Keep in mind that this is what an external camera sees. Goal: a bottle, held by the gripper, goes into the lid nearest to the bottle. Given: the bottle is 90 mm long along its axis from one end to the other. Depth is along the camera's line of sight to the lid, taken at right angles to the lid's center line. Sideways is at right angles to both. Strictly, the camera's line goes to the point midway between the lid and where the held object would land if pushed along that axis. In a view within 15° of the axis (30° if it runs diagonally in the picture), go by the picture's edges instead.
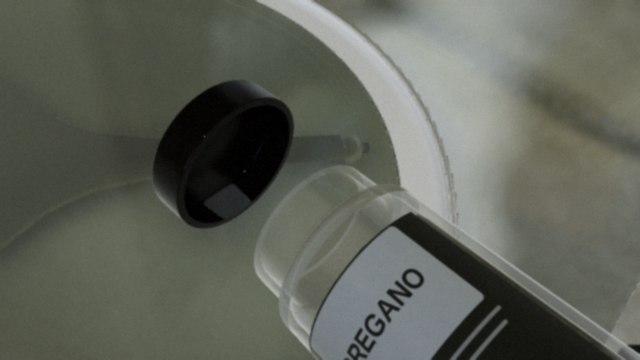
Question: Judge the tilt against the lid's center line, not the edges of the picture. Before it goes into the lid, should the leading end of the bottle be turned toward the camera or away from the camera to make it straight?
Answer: toward

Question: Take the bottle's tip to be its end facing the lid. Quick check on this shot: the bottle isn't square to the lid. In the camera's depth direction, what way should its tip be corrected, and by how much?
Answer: Toward the camera, 10°

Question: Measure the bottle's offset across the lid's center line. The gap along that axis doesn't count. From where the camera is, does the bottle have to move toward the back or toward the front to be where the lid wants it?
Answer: back

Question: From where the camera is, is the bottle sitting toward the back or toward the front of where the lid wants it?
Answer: front
